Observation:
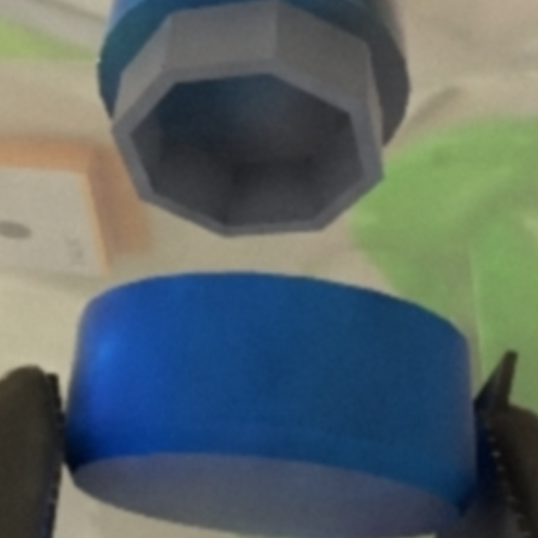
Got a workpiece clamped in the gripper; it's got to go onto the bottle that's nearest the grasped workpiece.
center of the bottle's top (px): [246, 155]
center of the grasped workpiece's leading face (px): [270, 344]
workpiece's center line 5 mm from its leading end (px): [266, 421]
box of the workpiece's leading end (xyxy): [78, 271, 470, 400]
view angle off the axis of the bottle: 50°
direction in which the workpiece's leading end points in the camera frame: [0.10, -0.82, 0.57]
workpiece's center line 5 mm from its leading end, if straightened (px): [267, 414]
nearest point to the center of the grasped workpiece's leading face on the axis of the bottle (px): [233, 320]
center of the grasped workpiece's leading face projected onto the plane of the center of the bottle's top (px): [278, 178]
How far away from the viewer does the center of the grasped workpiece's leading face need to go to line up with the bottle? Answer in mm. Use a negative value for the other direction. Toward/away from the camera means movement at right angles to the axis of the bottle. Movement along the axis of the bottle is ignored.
-2
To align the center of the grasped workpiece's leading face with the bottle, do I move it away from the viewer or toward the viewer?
toward
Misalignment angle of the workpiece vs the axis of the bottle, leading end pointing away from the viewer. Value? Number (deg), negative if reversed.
-14
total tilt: 14°
